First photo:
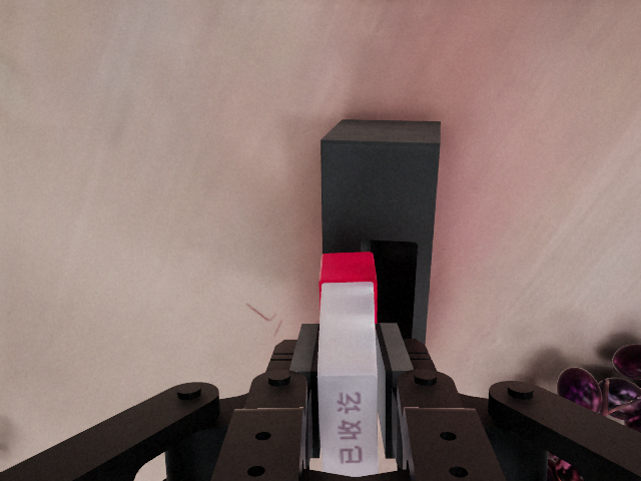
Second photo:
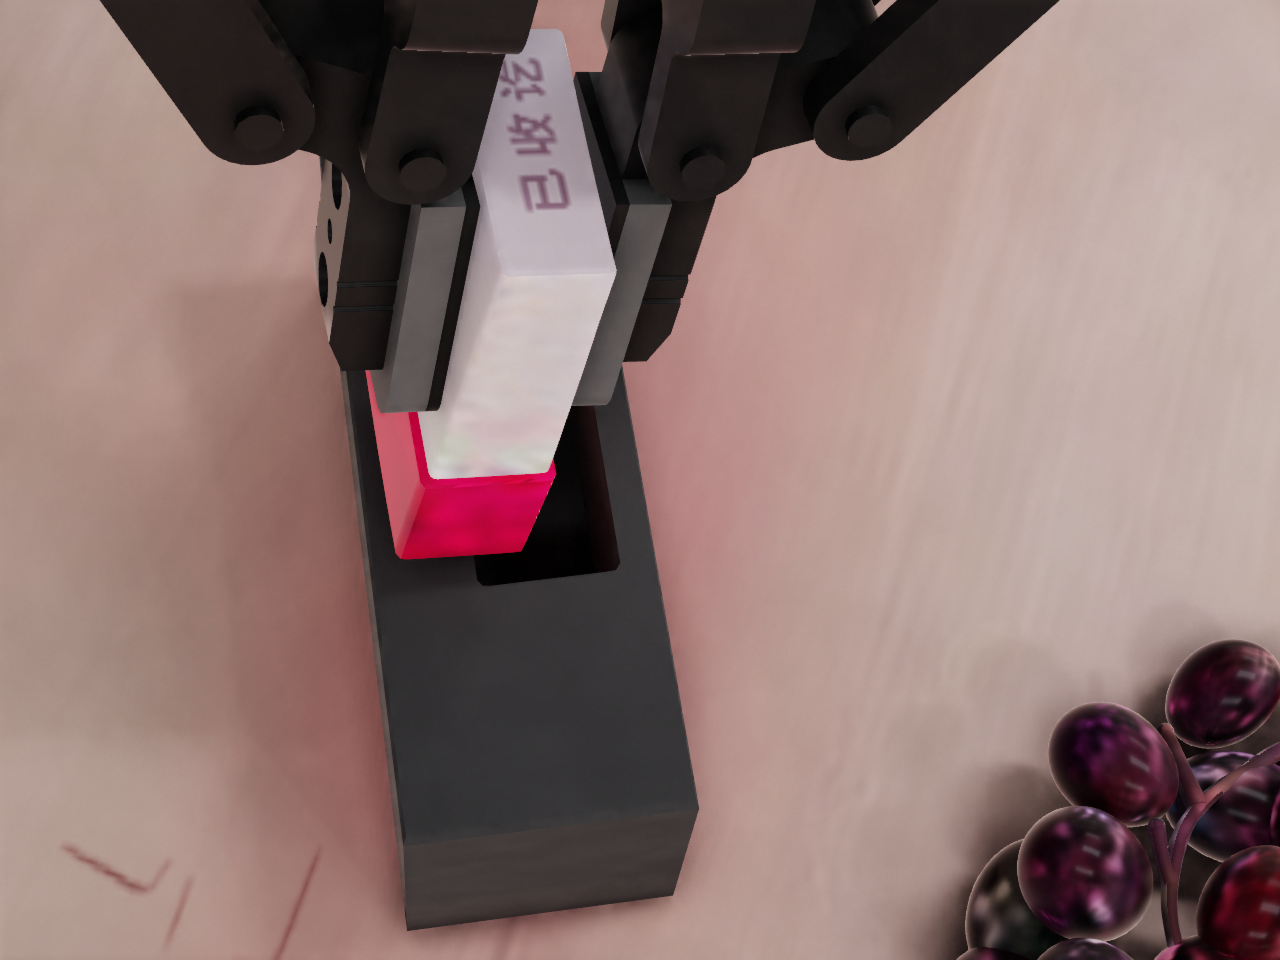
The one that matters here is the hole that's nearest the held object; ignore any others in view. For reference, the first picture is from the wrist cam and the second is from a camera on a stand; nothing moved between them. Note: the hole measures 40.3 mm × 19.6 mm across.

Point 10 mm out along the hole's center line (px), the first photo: [384, 305]
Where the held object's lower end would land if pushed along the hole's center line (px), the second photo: [438, 459]
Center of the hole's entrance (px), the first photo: [387, 292]
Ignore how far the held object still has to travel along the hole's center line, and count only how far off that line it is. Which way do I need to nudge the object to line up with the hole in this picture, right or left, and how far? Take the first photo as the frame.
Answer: Right, 12.3 mm
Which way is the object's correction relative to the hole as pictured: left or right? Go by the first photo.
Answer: Right
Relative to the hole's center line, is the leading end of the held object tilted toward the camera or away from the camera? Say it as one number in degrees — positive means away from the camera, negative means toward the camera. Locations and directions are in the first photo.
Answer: 3
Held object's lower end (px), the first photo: [348, 302]
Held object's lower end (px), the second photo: [438, 430]
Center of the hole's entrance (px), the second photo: [529, 445]
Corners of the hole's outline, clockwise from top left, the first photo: [360, 238], [417, 242], [411, 342], [359, 336]
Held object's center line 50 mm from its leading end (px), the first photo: [349, 394]
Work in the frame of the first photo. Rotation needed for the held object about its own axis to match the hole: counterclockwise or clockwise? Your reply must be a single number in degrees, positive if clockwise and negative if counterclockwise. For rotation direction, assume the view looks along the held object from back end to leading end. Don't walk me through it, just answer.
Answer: 2
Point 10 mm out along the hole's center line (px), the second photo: [531, 412]
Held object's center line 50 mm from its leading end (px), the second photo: [510, 225]
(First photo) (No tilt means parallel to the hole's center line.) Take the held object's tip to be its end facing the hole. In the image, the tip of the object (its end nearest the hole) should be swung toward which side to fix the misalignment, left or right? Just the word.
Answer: right
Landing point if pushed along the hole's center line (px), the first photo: [352, 290]
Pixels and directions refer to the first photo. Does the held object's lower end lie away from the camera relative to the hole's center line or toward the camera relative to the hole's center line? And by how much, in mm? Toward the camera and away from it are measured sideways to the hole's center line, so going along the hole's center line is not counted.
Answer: Away, 3.1 mm
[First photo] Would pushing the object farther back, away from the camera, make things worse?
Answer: Yes
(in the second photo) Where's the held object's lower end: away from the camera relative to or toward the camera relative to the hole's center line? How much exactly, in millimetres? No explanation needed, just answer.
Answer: Toward, 2.5 mm
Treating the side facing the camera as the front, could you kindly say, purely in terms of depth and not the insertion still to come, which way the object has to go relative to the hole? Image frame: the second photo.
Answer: Toward the back
